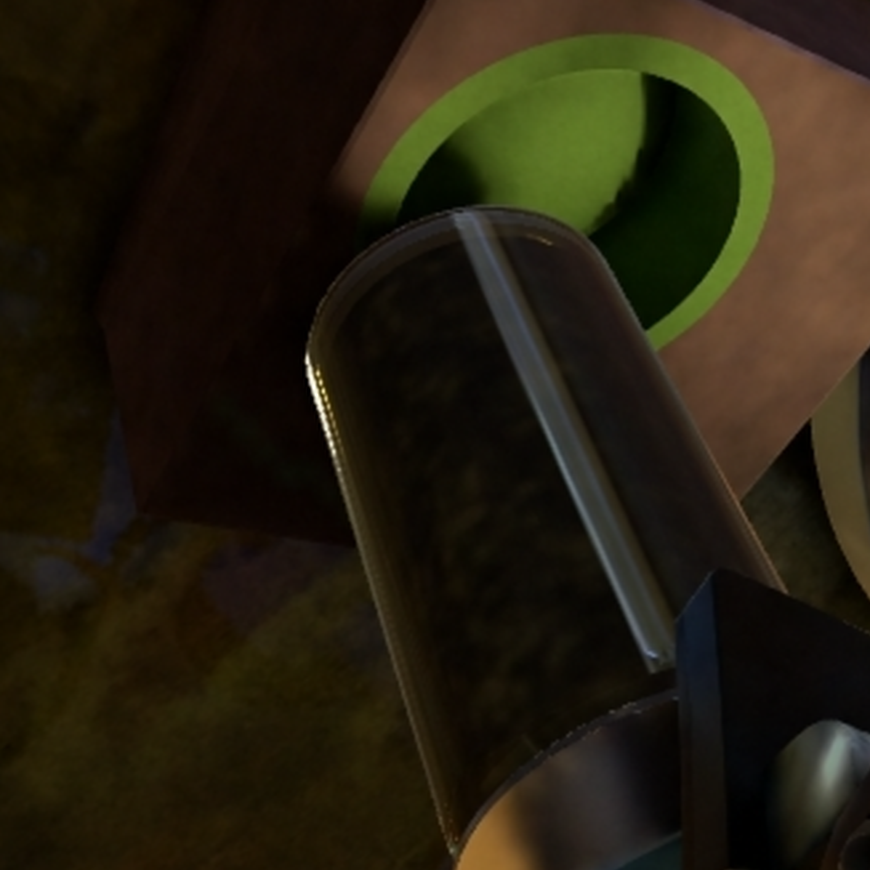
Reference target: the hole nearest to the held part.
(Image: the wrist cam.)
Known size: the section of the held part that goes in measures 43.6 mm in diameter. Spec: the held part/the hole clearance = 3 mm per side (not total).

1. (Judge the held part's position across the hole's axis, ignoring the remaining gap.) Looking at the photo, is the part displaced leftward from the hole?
Yes
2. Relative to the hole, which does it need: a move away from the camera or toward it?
toward
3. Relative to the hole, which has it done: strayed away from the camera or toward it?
away
